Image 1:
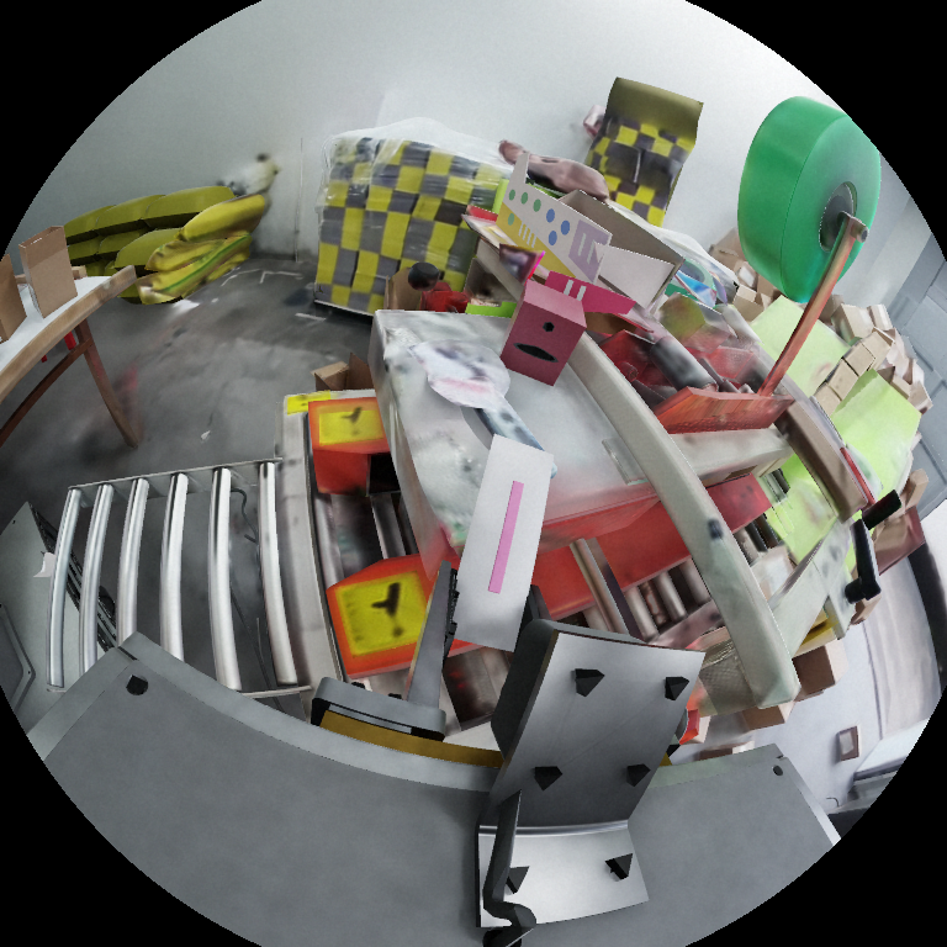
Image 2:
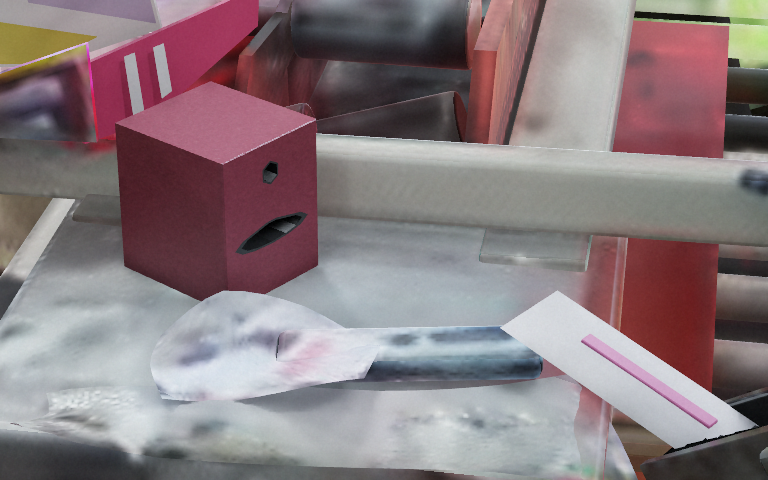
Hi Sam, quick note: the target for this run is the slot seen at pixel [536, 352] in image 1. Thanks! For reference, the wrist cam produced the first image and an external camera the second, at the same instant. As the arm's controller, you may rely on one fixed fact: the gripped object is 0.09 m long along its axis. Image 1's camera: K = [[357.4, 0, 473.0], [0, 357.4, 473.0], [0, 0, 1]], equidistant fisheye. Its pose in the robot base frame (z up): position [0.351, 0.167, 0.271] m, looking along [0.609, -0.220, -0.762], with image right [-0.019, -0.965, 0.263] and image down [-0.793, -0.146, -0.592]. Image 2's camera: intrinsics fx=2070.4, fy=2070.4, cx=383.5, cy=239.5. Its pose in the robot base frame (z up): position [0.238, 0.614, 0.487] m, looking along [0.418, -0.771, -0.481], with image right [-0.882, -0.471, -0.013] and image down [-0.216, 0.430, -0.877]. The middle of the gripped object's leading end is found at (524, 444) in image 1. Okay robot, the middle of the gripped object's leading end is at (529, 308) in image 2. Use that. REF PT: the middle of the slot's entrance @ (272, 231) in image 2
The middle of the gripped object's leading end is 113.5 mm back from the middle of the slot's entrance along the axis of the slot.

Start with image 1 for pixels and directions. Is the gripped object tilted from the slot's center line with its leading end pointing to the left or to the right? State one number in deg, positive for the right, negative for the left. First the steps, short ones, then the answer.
Leading end at (524, 444)
50 mm back along its center line: (502, 547)
If it were straight, that would be at (512, 537)
The difference has a component of 9.6 px to the left
At about 2.56 px/mm, that's 9.6 / 2.56 = 3.8 mm
Its rear end leans asin(3.8 / 50) = 4° that way, so its leading end points to the right
=> 4
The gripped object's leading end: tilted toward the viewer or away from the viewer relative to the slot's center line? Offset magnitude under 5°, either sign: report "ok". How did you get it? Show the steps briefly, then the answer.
If it were straight, the gripped object would be seen about 44° from end-on
It's seen about 58° from end-on
Its rear end leans 58 - 44 = 14° away from the viewer, so its leading end points toward the viewer
=> Toward
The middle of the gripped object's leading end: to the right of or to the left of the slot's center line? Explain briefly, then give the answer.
Leading end at (524, 444), slot at (536, 352)
Gap along the axis ≈ 113.5 mm
Pushed straight in, it lands at (536, 334)
Its miss has a component of 1.7 px to the left
Scale that way ≈ 1.39 px/mm
Offset = 1.7 / 1.39 = 1.2 mm
=> Left
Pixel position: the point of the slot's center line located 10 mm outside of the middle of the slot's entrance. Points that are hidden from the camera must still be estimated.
(535, 358)
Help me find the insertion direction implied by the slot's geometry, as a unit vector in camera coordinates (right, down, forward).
[0.18, -0.75, 0.64]
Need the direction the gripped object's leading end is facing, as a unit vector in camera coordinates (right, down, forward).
[0.24, -0.87, 0.43]
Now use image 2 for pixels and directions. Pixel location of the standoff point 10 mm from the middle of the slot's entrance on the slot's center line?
(293, 240)
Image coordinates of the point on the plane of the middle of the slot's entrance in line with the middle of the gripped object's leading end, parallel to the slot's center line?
(259, 202)
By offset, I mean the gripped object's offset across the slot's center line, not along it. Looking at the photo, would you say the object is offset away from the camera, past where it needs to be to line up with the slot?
No
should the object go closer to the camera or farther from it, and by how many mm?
farther from the camera, 12.5 mm
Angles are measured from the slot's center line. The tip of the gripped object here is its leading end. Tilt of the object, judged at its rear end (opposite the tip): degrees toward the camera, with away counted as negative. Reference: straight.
-9°
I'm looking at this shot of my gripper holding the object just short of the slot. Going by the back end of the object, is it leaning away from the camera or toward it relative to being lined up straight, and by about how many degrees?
Away from the camera, 9°
